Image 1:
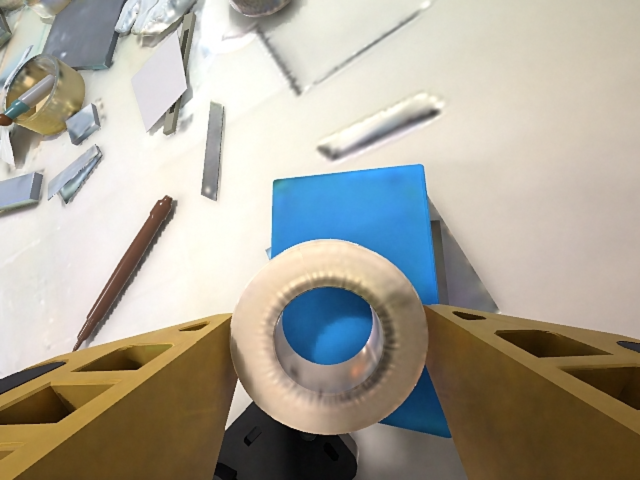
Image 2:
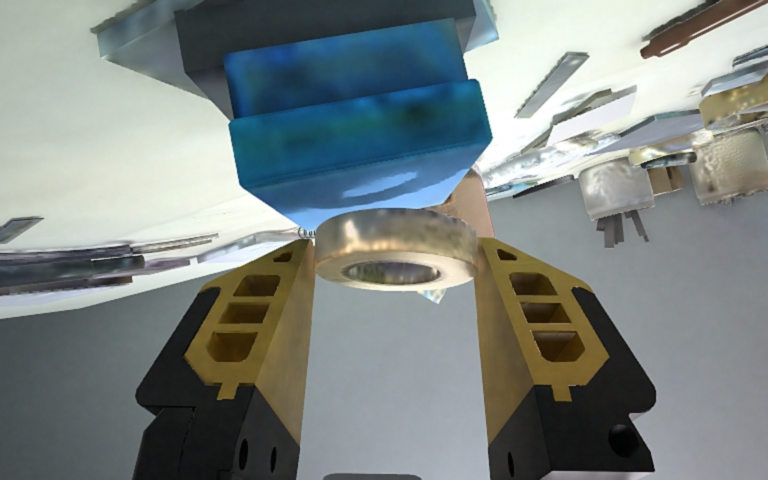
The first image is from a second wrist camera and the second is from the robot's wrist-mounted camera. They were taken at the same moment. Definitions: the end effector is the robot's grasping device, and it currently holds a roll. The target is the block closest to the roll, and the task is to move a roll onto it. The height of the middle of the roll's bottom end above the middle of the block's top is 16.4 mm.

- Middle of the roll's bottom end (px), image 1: (327, 321)
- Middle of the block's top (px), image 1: (347, 287)
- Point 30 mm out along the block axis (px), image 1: (333, 293)
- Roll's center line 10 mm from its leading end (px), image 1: (328, 336)
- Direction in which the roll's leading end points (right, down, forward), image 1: [0.00, -0.06, 1.00]
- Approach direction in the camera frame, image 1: [0.24, 0.15, 0.96]
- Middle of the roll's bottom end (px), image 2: (395, 237)
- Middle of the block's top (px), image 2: (372, 198)
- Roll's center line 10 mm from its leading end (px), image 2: (395, 265)
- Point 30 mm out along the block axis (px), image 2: (389, 280)
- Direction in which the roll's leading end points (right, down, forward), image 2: [0.03, -0.95, 0.31]
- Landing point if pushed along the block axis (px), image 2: (385, 190)
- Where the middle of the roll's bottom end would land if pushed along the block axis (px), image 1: (336, 313)

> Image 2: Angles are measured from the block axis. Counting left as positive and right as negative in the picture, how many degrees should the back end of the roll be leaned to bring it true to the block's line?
-13°

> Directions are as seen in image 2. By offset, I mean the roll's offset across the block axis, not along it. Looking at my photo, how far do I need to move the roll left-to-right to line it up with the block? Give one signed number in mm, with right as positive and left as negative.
-5.2 mm

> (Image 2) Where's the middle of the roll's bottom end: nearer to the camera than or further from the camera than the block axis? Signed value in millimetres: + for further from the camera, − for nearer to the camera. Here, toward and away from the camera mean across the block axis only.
-9.8

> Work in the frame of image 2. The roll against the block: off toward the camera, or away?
toward the camera

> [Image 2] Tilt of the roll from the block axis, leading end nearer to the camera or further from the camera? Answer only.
Further

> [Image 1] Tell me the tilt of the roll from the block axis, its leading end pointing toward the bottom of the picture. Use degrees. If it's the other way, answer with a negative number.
-12

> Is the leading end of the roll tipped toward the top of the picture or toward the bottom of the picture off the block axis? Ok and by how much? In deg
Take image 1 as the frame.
12° up

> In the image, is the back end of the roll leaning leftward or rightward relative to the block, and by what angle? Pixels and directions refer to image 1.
Rightward, 14°
